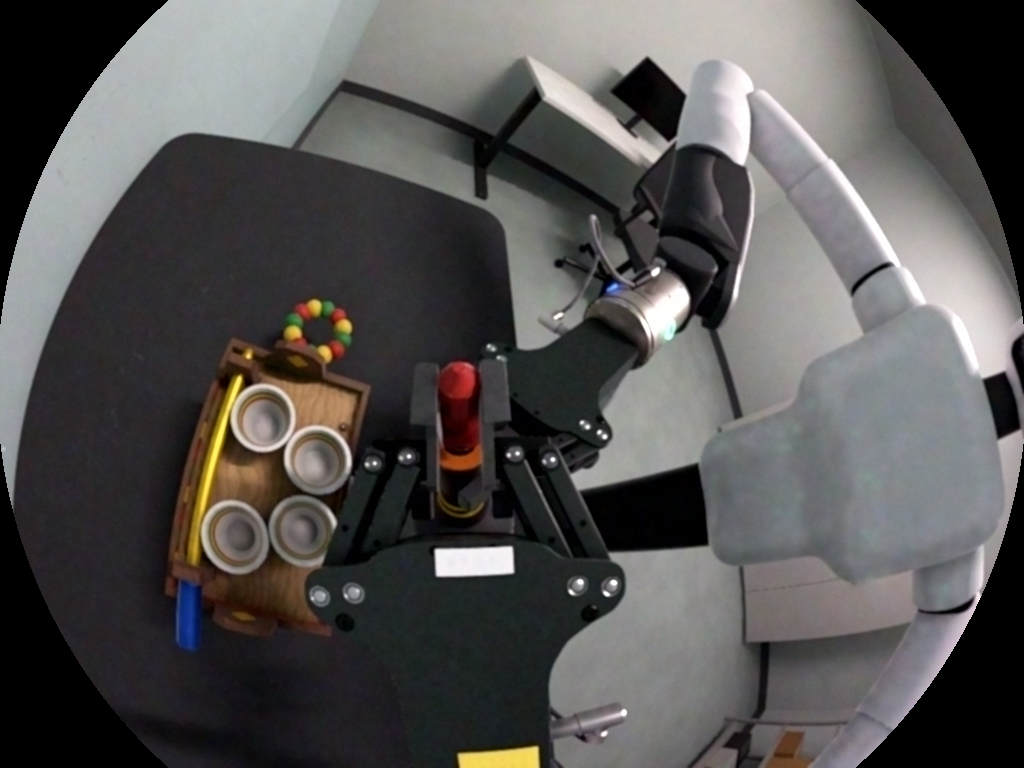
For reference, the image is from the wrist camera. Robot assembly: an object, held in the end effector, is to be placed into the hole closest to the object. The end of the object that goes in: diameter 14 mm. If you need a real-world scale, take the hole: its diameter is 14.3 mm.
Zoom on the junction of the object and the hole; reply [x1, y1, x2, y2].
[340, 280, 560, 500]
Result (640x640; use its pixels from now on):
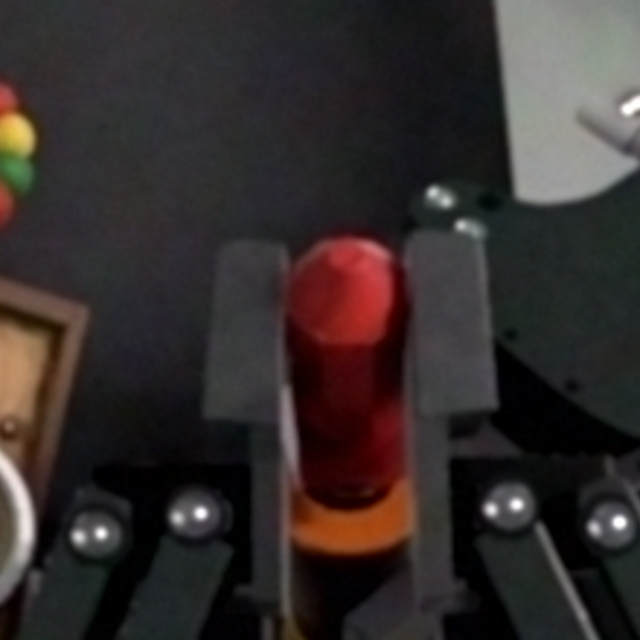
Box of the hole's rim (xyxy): [294, 425, 396, 511]
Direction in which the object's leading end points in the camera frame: [-0.11, 0.57, 0.81]
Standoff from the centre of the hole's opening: 8.3 mm

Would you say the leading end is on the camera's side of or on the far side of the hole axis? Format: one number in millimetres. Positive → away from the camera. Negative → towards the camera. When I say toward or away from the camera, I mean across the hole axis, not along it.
-3.7
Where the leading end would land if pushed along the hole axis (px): (351, 488)

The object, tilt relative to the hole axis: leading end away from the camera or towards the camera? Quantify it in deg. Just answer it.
Away, 7°

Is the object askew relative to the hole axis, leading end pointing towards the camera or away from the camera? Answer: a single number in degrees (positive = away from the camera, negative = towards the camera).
7
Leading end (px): (350, 457)
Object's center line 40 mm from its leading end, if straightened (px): (345, 253)
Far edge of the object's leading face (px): (348, 414)

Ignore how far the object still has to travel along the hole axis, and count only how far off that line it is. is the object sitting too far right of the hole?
yes

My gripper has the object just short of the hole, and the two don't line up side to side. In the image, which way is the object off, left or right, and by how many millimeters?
Right, 0.7 mm
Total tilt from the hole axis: 7°
